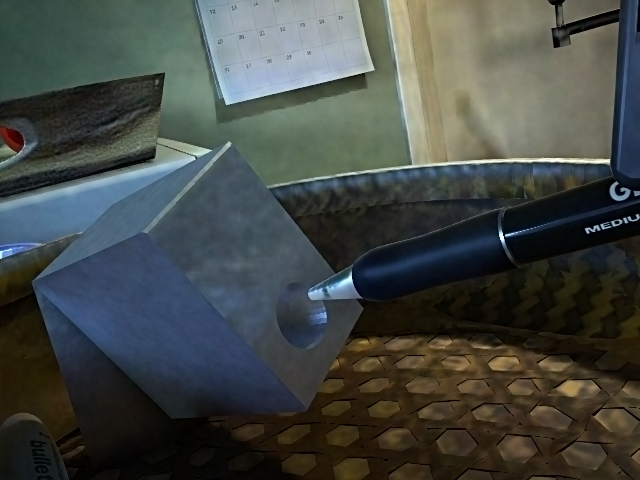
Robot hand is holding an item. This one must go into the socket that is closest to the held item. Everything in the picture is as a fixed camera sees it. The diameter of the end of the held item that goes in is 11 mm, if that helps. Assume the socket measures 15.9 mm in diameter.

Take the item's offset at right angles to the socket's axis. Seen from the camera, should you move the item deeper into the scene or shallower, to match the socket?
Deeper

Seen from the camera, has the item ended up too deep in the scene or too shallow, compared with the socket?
Too shallow

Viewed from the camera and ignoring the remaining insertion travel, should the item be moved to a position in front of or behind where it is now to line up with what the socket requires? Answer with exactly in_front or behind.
behind

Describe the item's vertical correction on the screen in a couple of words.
Move it down

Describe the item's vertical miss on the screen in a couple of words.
Too far up

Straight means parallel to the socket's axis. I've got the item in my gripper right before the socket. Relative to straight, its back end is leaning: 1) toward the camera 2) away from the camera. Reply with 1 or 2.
2

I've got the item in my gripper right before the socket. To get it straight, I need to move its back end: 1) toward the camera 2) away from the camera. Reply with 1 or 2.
1

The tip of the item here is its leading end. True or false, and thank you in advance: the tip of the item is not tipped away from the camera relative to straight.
True

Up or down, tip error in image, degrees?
Down 2°

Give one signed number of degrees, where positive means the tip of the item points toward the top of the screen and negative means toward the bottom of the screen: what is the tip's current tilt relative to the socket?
-2

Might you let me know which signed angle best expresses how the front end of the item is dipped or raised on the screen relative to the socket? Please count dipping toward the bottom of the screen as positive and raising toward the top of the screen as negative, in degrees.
+2°
